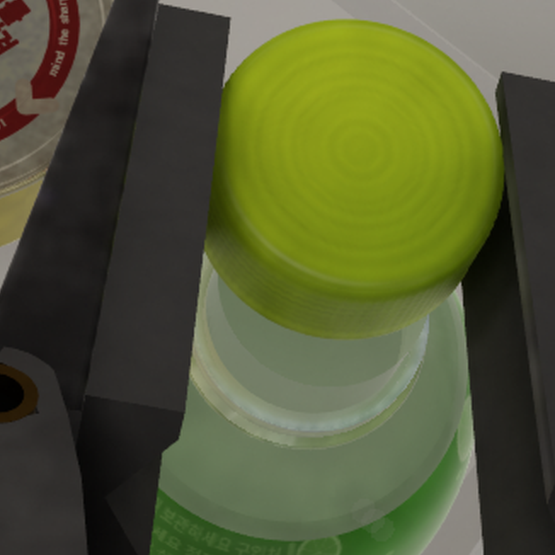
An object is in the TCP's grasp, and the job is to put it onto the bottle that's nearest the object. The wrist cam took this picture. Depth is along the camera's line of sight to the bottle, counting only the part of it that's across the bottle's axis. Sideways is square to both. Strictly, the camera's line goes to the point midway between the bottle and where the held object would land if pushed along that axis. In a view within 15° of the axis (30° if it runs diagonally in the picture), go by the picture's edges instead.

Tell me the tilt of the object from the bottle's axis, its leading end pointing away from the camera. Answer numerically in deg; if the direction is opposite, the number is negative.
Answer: 0
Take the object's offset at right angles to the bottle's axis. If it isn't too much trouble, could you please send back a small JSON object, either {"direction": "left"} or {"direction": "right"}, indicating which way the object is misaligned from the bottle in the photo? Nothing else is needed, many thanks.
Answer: {"direction": "left"}
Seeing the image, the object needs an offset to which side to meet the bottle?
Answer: The right
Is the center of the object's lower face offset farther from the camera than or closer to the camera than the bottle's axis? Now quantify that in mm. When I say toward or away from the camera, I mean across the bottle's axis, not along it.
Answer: 3.1 mm closer
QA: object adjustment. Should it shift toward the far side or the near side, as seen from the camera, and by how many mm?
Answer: Far side, 3.1 mm
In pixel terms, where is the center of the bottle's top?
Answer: [325, 280]
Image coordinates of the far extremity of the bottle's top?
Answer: [370, 191]
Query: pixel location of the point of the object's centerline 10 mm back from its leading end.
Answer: [355, 160]
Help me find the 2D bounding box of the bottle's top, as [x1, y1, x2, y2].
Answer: [217, 179, 431, 386]
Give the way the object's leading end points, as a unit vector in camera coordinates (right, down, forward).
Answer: [-0.17, 0.45, 0.88]
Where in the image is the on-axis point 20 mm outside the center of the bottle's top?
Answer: [356, 222]
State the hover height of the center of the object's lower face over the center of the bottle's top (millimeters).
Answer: 31.1
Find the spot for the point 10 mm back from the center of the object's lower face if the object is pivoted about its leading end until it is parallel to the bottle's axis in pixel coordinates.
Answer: [355, 161]
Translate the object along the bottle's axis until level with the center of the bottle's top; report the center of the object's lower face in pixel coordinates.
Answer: [291, 291]
